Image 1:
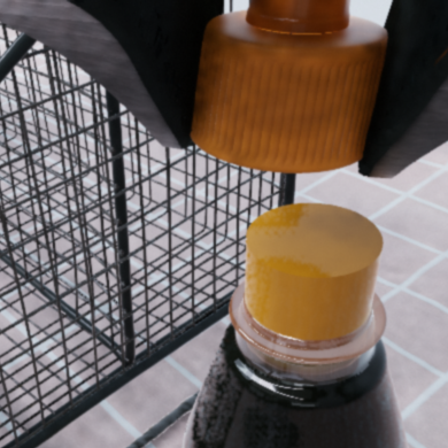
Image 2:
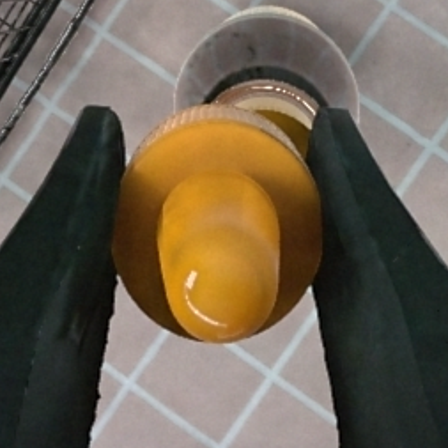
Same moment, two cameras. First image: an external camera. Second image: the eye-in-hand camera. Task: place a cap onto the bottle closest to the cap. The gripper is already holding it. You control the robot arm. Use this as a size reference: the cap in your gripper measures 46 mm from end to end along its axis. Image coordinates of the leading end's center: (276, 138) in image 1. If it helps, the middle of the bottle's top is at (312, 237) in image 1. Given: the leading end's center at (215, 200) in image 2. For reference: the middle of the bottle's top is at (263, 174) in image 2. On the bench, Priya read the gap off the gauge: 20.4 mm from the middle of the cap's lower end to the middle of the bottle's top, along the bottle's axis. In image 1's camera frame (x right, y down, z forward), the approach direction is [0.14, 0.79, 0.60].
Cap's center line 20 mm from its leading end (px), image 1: (295, 24)
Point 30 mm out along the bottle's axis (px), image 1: (326, 92)
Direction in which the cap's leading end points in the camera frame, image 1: [0.01, 0.84, 0.54]
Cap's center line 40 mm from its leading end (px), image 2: (219, 279)
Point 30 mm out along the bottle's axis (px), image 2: (261, 232)
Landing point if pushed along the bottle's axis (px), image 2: (224, 166)
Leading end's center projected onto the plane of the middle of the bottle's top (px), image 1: (272, 230)

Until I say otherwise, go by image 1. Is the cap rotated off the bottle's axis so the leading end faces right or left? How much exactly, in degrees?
Left, 6 deg

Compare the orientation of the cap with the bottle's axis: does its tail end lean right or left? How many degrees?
Right, 6 deg

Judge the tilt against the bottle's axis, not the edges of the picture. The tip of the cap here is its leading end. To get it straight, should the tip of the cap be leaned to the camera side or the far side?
Lean it 7° to the far side.

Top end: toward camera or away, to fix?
toward

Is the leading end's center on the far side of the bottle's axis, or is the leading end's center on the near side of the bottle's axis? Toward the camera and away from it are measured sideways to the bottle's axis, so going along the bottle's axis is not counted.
Far side

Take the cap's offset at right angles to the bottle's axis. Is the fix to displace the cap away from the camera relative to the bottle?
No

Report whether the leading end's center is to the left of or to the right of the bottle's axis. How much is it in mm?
Left, 7.7 mm

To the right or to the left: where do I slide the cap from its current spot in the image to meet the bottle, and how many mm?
To the right, 7.7 mm
